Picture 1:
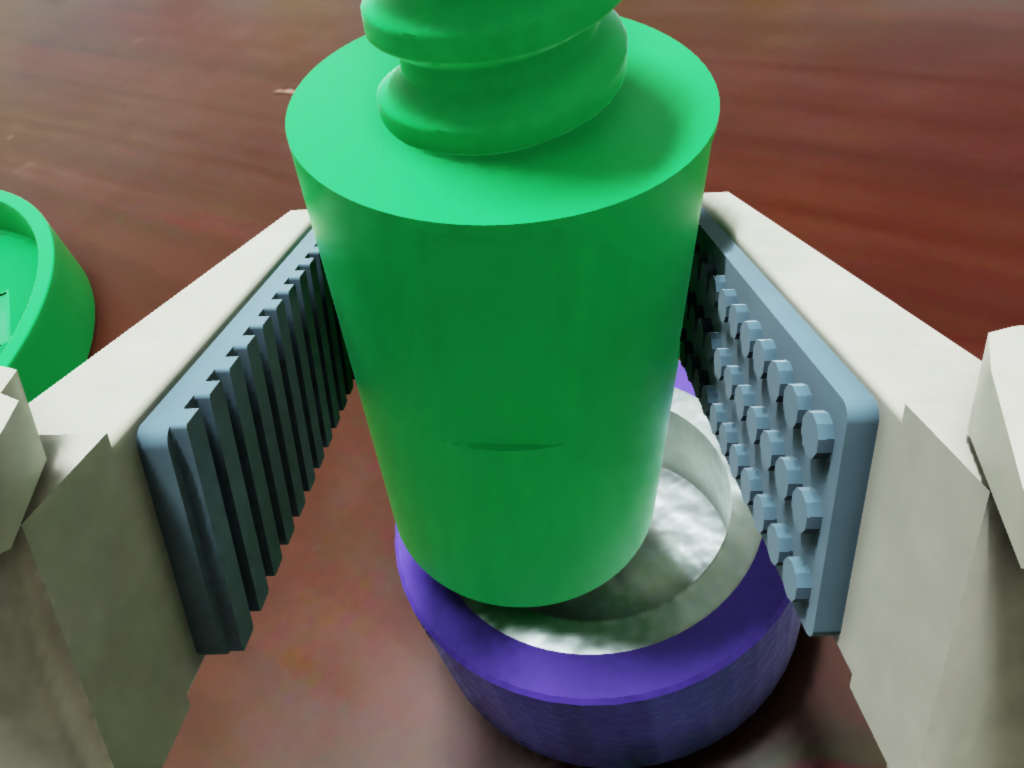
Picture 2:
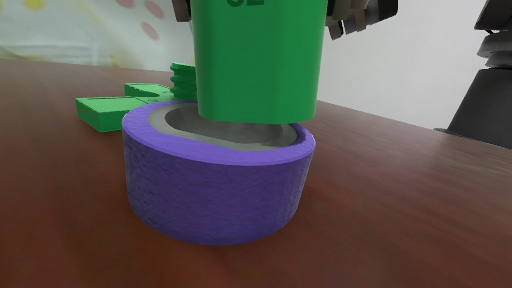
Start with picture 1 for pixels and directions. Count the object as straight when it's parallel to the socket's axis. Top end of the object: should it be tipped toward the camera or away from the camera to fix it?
away
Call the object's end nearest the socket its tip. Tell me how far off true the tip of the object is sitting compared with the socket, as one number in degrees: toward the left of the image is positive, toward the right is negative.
8°
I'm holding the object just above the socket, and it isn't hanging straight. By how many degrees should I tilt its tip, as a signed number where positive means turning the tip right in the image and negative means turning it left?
8°
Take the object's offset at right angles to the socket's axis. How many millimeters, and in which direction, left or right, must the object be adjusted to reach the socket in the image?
10.6 mm, right
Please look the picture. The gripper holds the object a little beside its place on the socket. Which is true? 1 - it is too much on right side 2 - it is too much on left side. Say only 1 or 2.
2
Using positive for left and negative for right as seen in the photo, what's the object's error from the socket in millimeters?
+10.6 mm
